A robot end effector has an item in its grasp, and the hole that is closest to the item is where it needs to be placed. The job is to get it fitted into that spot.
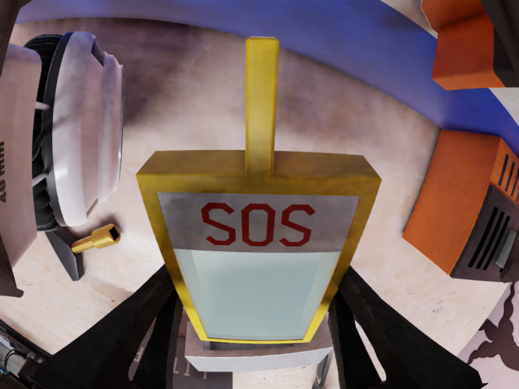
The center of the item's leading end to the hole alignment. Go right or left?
Left
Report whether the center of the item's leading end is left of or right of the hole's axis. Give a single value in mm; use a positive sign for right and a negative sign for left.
2.7
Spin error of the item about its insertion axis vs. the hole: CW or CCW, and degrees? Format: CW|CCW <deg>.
CW 4
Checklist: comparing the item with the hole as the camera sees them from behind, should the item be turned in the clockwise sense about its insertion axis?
No
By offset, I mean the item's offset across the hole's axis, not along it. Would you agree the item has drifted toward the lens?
Yes
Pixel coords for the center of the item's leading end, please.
(255, 332)
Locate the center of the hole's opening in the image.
(251, 338)
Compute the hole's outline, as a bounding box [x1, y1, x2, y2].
[202, 324, 301, 350]
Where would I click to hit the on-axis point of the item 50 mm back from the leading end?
(256, 294)
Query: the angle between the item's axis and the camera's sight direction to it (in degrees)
22 degrees
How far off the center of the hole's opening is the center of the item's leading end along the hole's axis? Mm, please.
23.3 mm
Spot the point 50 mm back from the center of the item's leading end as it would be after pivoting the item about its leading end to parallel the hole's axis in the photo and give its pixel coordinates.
(254, 295)
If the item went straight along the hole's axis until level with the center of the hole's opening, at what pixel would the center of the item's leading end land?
(255, 343)
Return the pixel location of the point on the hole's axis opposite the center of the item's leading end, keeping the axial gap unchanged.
(251, 327)
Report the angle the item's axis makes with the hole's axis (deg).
1 degree
